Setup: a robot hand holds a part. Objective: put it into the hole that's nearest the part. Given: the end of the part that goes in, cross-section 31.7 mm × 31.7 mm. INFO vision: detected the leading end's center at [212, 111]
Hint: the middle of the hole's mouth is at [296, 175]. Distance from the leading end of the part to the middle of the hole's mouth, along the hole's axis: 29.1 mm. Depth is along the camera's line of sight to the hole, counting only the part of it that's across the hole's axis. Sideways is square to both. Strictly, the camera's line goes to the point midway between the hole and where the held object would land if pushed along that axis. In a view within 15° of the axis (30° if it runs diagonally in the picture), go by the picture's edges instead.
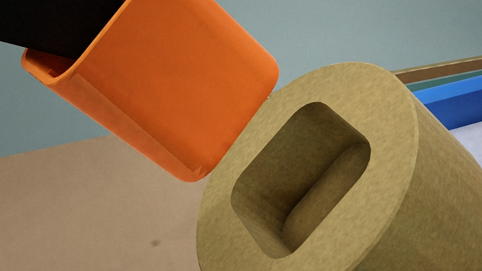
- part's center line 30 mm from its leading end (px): [106, 24]
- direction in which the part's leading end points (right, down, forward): [0.61, 0.57, 0.55]
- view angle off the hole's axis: 52°
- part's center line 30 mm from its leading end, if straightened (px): [105, 28]
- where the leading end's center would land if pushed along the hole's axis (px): [296, 176]

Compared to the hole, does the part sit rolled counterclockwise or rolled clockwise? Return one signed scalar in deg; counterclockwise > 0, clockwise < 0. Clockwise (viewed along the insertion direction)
11

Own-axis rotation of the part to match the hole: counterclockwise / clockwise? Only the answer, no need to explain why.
clockwise

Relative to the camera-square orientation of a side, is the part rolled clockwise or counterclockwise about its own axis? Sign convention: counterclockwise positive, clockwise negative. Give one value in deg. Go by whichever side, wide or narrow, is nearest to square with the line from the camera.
6

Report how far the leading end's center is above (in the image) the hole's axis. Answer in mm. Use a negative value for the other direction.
-0.3
